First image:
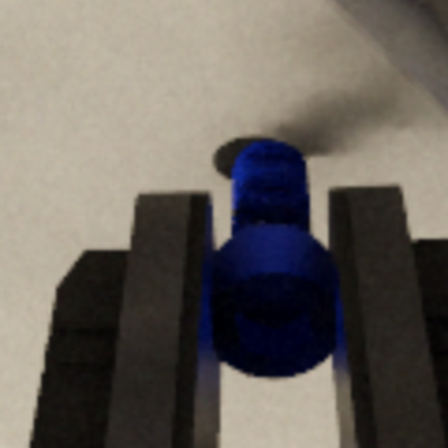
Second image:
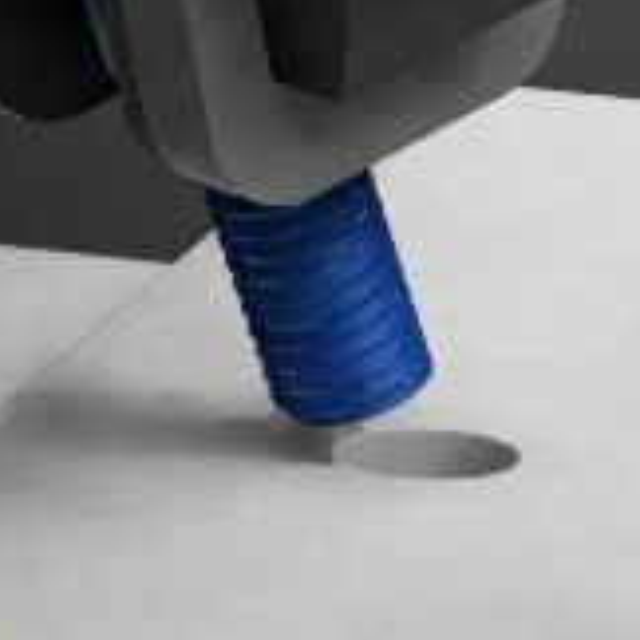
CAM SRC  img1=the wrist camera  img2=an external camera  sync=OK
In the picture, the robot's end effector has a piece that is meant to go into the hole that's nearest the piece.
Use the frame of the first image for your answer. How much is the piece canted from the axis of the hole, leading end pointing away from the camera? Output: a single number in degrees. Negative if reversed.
23

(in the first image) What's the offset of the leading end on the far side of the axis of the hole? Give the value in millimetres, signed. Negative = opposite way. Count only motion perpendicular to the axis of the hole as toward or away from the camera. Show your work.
The first image: leading end at (270, 169), hole at (253, 161)
The second image: leading end at (353, 383), hole at (426, 451)
Let g be the gap along the axis, d the offset away from the first image's camera, and s the offset to the right in the first image
s ≈ 1.8 mm
In the first image it looks 0.9 mm out along the axis: 0.81 g + 0.59 d = 0.9
In the second image it looks -3.7 mm across the axis (right is positive): 0.78 d - 0.63 s = -3.7
Solving: g = 3.5 mm, d = -3.3 mm
Answer: -3.3
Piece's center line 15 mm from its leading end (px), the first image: (272, 246)
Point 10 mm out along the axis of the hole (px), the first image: (255, 235)
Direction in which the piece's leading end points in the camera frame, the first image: [-0.08, -0.49, 0.87]
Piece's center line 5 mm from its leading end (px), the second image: (325, 298)
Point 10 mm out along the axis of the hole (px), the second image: (434, 256)
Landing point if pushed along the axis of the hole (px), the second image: (350, 452)
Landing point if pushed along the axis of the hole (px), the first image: (269, 143)
